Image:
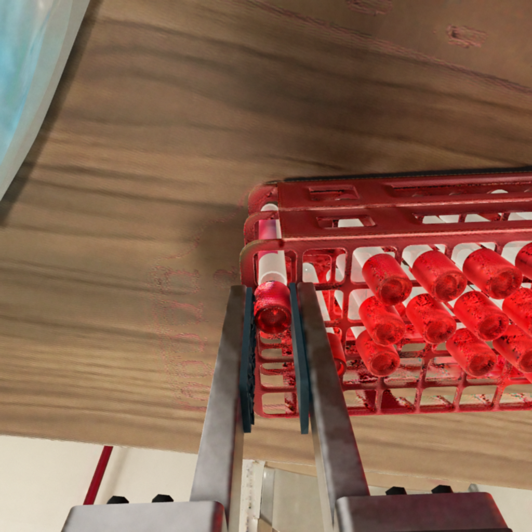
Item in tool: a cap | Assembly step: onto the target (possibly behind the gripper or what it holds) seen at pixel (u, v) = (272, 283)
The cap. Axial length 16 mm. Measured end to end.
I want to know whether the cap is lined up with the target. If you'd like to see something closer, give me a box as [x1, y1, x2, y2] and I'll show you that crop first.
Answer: [220, 240, 320, 340]
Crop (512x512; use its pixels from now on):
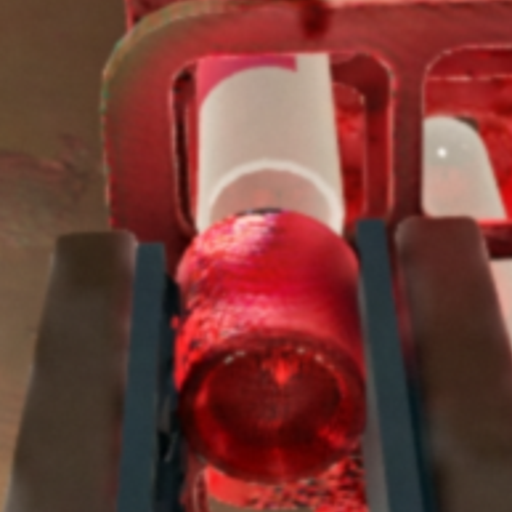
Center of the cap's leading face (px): (269, 286)
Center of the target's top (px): (270, 221)
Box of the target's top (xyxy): [196, 158, 344, 283]
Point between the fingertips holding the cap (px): (271, 338)
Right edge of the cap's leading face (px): (362, 283)
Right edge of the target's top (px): (344, 219)
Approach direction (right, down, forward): [0.00, -0.51, 0.86]
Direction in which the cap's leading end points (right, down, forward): [-0.01, -0.48, 0.88]
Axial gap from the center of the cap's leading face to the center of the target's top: 1.5 mm
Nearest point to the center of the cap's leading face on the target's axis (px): (270, 232)
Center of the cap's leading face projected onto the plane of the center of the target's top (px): (268, 275)
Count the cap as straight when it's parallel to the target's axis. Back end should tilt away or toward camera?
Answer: away
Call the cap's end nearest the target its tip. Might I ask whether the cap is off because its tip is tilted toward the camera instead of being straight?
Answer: No
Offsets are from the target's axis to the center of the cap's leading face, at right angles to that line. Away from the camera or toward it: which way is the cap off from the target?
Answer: away
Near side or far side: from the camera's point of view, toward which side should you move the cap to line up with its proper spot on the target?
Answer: Near side
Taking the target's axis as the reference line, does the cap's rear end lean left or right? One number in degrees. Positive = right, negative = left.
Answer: +0.2
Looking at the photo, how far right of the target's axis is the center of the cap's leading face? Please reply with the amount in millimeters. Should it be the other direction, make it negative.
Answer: -0.3
